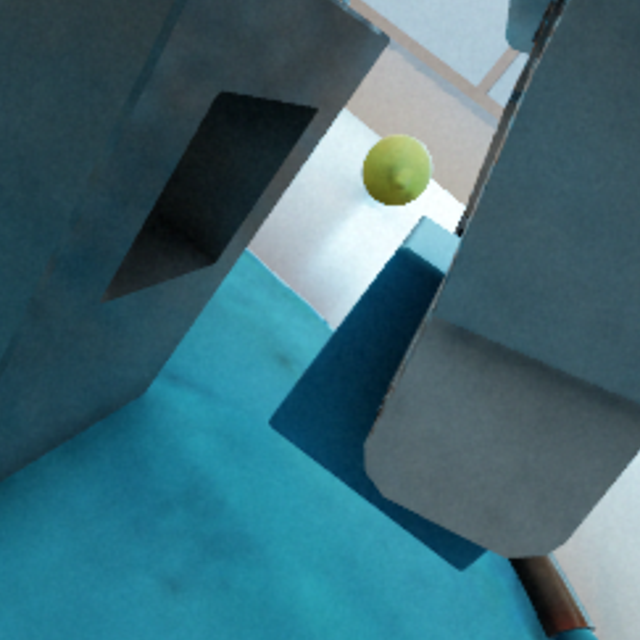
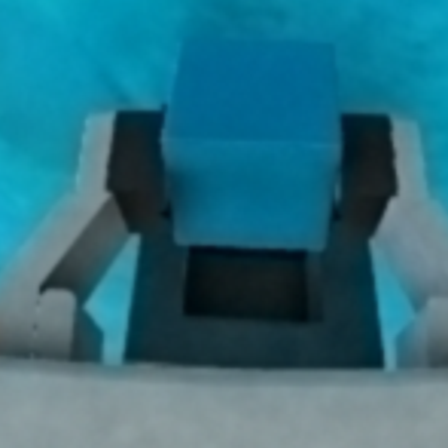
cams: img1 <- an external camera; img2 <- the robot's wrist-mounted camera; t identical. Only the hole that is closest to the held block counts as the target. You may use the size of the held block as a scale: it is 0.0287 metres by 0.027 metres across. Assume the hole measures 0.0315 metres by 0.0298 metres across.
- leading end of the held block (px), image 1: (350, 310)
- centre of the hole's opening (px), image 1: (216, 199)
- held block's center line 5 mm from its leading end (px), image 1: (381, 332)
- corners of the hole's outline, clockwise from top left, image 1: (219, 90), (320, 108), (215, 263), (97, 305)
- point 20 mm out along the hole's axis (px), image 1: (327, 296)
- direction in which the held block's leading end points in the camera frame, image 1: [-0.79, -0.60, 0.12]
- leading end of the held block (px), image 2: (252, 193)
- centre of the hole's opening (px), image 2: (253, 264)
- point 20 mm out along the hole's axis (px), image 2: (262, 206)
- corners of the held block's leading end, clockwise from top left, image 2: (189, 142), (321, 147), (325, 252), (174, 245)
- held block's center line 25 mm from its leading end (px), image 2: (254, 102)
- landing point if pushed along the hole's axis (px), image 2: (242, 262)
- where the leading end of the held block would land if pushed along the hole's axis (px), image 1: (223, 200)
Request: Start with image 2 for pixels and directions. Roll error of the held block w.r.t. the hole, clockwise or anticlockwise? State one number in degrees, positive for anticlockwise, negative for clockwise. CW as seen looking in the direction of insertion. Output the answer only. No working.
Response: -2
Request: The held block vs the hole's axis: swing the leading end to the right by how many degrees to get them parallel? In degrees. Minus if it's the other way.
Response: -4
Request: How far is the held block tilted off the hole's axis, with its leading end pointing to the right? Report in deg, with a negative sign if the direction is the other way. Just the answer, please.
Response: 4
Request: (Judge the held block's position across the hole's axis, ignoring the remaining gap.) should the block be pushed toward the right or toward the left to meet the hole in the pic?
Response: toward the right
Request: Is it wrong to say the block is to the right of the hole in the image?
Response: Yes
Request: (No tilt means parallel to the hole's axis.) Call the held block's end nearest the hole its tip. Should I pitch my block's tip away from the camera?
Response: No.
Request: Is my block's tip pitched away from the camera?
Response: Yes.
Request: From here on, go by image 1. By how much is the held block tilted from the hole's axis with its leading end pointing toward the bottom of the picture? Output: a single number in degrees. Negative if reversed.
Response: 5
